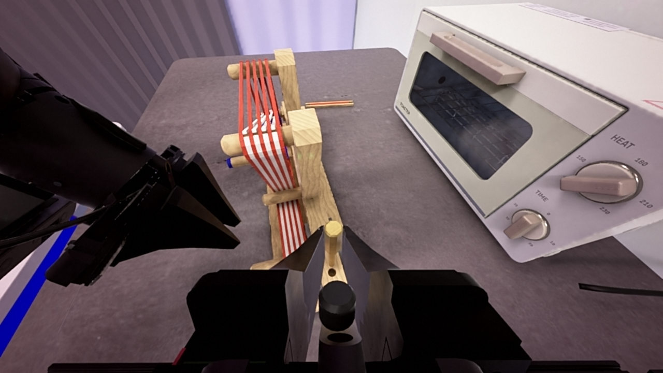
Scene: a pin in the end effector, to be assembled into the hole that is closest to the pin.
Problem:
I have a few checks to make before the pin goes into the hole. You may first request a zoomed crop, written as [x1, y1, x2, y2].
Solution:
[280, 210, 380, 310]
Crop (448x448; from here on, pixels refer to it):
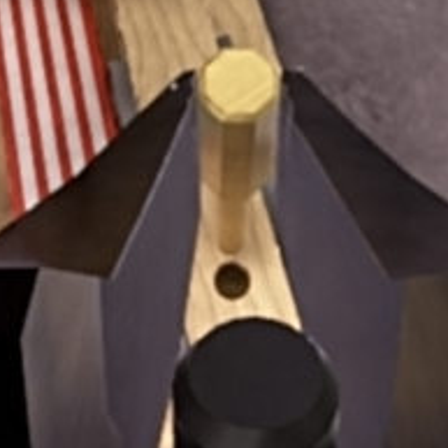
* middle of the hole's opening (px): (232, 280)
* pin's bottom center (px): (229, 243)
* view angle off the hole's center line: 14°
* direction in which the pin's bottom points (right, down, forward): [-0.02, 0.61, 0.79]
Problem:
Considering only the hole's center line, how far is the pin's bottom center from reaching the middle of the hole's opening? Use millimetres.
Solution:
Can't tell exactly from nearly end-on: probably 0 to 18 mm. A look from the side would settle it.
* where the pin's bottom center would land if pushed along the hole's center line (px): (229, 243)
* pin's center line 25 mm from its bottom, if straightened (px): (232, 203)
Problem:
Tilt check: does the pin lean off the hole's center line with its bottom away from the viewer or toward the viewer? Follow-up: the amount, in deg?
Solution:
0°
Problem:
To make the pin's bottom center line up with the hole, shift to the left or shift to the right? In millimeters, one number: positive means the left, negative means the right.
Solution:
-1.0
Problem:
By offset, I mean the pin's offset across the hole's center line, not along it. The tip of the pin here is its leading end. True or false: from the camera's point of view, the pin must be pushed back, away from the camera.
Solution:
False
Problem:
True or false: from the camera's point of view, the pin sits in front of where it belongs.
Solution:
False
